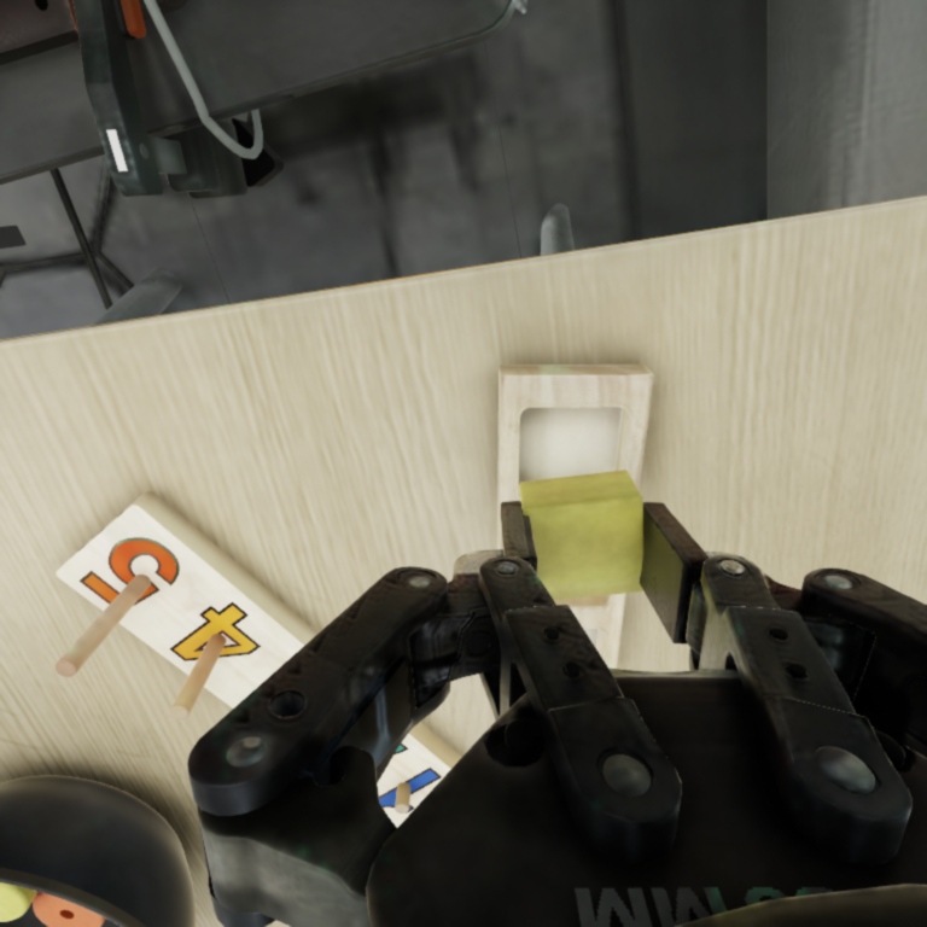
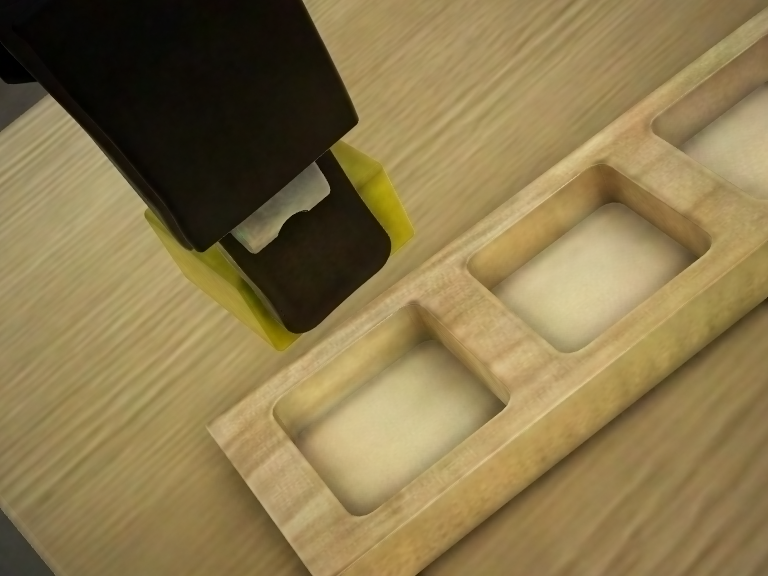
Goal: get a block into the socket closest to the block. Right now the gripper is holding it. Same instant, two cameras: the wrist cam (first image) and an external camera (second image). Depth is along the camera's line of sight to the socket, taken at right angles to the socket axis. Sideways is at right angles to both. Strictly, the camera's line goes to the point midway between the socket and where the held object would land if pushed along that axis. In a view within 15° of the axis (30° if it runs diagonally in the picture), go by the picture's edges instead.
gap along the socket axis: 49.2 mm
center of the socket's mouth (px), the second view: (387, 403)
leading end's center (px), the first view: (575, 520)
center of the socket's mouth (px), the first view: (571, 456)
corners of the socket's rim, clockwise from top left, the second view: (265, 407), (414, 297), (520, 399), (356, 523)
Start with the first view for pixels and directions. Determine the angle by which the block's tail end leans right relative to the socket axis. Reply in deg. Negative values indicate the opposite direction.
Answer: -1
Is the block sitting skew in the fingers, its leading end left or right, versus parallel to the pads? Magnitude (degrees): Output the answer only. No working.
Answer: 0°
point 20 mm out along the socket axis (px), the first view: (581, 480)
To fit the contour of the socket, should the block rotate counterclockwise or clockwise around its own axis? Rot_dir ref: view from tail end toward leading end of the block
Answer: clockwise
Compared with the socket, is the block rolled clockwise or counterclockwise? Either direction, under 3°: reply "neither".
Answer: counterclockwise
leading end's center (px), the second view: (298, 257)
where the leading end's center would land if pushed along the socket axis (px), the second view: (400, 427)
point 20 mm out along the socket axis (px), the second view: (349, 339)
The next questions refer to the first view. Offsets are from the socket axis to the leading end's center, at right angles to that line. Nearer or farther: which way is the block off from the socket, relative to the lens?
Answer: Nearer
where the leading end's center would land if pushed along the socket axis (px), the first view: (552, 453)
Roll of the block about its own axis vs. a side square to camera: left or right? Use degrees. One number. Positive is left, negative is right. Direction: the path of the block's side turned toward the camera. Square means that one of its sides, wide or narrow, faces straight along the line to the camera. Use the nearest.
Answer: -11
